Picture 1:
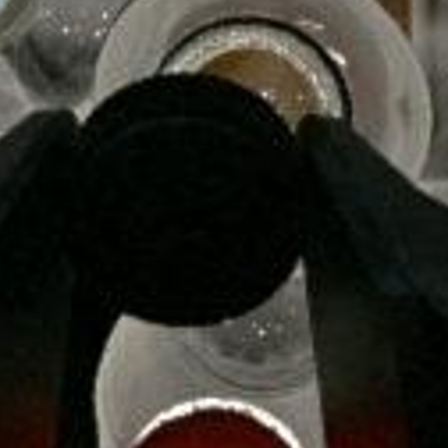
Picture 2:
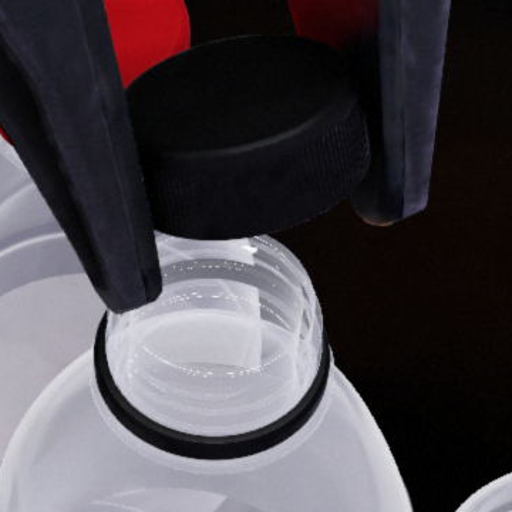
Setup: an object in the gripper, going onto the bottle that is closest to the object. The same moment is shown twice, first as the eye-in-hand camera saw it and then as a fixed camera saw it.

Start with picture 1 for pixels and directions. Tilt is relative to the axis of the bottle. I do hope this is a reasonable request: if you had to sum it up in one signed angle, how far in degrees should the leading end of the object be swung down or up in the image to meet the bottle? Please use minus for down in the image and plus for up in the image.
-22°
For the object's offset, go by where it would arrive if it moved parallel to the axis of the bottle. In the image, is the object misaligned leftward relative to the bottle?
Yes
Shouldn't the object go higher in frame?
Yes
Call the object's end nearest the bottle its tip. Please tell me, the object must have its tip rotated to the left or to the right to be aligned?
To the right.
